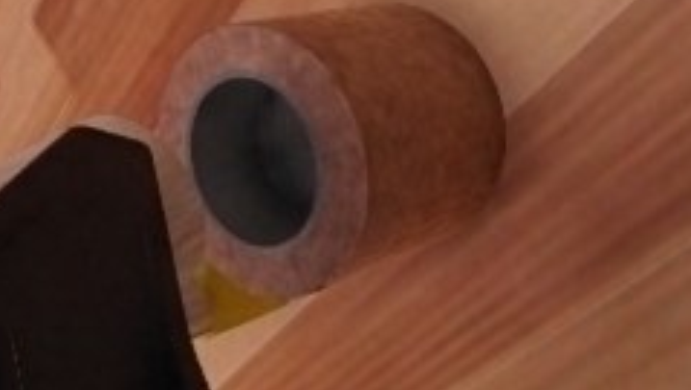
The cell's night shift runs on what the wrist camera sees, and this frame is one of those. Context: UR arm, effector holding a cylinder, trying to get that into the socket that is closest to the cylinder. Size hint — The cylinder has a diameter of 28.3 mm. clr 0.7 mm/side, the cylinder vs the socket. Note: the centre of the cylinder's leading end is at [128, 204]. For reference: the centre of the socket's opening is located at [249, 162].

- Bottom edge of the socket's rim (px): [274, 246]
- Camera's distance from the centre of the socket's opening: 16.0 cm
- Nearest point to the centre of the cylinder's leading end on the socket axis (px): [114, 199]

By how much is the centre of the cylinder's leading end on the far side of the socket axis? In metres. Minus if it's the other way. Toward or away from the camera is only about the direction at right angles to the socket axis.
-0.0033

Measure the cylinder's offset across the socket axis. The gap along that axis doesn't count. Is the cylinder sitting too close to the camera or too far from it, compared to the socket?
Too close

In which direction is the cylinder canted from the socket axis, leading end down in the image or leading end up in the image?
Up

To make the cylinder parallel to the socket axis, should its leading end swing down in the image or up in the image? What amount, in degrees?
Down, 12 deg

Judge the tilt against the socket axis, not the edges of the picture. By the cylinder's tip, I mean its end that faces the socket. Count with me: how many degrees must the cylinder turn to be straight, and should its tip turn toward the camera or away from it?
8 degrees, toward the camera.

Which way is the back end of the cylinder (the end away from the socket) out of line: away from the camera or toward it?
Toward it
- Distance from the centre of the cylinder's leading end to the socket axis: 0.0036 m
